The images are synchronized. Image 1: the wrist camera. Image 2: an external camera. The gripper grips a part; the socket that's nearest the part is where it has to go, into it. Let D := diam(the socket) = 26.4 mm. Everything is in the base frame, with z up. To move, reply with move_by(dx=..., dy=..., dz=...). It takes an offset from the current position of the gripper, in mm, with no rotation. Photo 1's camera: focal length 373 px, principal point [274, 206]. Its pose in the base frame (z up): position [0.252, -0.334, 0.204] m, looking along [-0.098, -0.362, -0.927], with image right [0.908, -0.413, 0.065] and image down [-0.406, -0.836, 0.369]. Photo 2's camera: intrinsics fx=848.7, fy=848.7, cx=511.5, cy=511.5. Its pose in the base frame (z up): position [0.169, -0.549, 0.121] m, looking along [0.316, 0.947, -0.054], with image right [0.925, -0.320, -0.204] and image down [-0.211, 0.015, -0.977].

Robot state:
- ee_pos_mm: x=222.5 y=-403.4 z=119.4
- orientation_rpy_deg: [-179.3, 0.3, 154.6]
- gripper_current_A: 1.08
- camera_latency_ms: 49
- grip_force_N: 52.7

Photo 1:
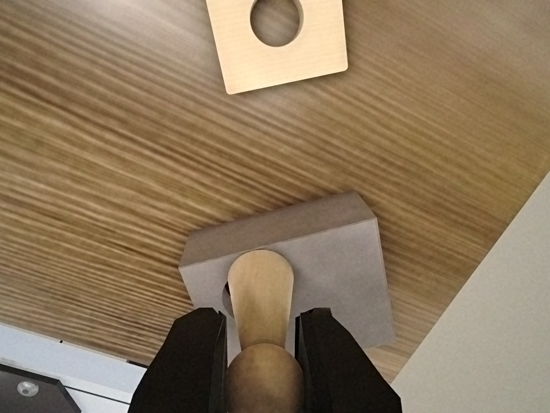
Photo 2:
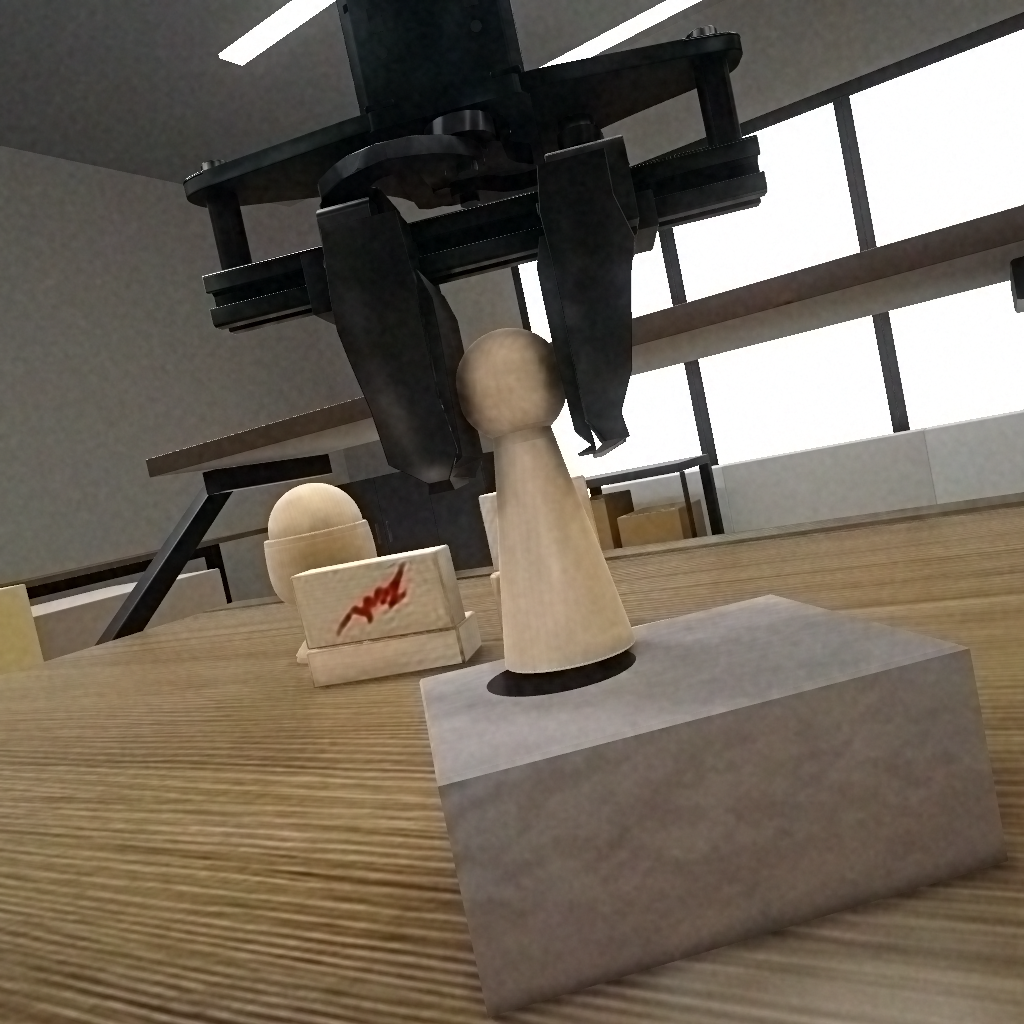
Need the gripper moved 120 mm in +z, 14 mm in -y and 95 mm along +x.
move_by(dx=95.0, dy=-14.0, dz=120.0)
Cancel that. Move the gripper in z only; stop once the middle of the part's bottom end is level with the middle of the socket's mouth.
move_by(dx=0.0, dy=0.0, dz=-0.8)
